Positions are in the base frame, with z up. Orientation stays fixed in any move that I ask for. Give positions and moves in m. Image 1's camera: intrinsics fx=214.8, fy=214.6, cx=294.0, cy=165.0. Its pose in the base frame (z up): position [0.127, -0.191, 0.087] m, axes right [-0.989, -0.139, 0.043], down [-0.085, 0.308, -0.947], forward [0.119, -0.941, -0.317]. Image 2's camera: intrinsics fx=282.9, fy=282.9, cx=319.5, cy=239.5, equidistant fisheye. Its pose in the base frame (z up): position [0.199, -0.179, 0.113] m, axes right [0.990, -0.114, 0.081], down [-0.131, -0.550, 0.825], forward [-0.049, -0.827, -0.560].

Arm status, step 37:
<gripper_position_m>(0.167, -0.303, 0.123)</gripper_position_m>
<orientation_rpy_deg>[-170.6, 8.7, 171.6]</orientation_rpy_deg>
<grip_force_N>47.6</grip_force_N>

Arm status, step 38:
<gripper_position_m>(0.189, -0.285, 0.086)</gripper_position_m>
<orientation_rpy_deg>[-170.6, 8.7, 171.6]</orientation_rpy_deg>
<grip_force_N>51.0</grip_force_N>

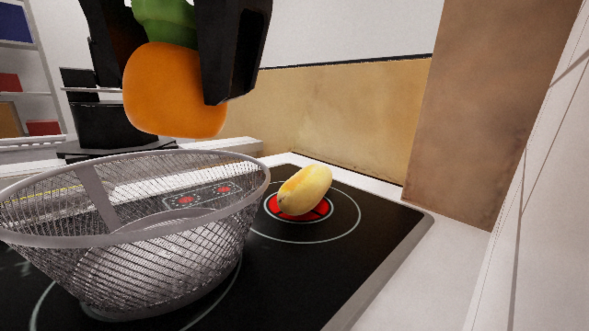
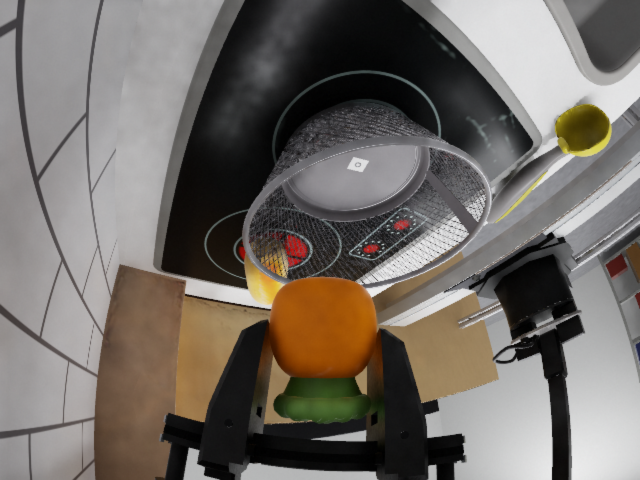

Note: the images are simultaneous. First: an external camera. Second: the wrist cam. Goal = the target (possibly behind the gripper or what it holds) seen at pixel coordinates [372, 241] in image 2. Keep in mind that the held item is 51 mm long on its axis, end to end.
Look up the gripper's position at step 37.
(0.167, -0.303, 0.123)
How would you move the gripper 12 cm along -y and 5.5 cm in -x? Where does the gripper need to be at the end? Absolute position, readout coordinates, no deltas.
(0.134, -0.405, 0.086)
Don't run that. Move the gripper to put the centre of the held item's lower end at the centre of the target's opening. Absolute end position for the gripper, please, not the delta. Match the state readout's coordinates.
(0.214, -0.299, 0.059)
